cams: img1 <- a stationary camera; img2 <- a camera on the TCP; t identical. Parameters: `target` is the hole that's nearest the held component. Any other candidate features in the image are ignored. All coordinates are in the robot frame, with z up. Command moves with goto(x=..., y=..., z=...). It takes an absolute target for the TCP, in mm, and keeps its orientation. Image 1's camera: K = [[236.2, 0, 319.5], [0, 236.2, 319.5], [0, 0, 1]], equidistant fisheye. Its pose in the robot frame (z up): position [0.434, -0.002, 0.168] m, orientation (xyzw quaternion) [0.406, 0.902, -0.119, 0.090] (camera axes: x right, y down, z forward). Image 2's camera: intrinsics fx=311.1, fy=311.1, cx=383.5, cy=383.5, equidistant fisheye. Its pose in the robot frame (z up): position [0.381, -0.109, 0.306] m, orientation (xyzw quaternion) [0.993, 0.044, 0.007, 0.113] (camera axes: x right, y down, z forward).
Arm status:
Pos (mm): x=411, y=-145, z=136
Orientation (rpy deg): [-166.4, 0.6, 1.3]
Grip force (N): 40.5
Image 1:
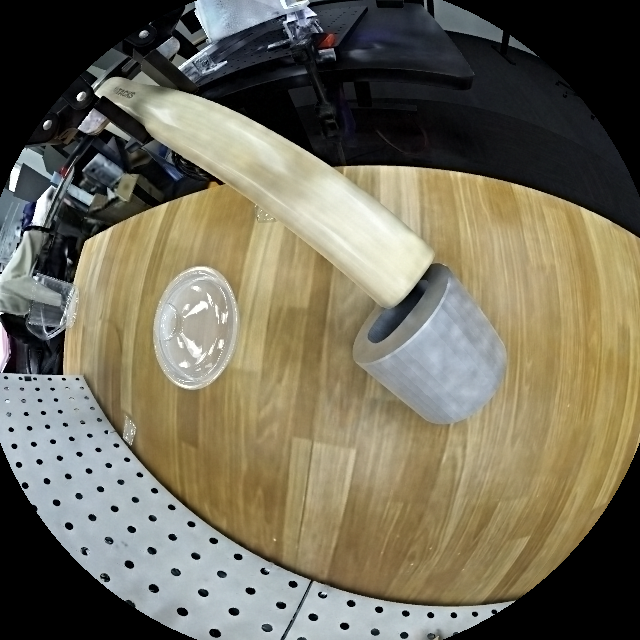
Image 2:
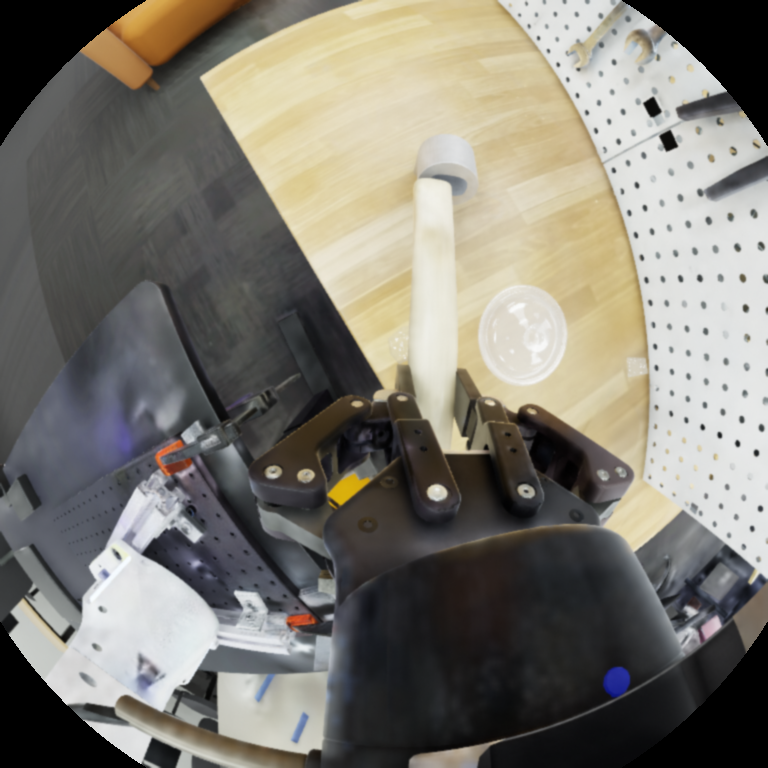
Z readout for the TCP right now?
136 mm
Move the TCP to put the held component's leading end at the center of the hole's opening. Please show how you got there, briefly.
Now at x=411, y=-145, z=136
Move by x=11, y=3, z=1
x: 411 + 11 = 422
y: -145 + 3 = -142
z: 136 + 1 = 137
So: goto(x=422, y=-142, z=137)
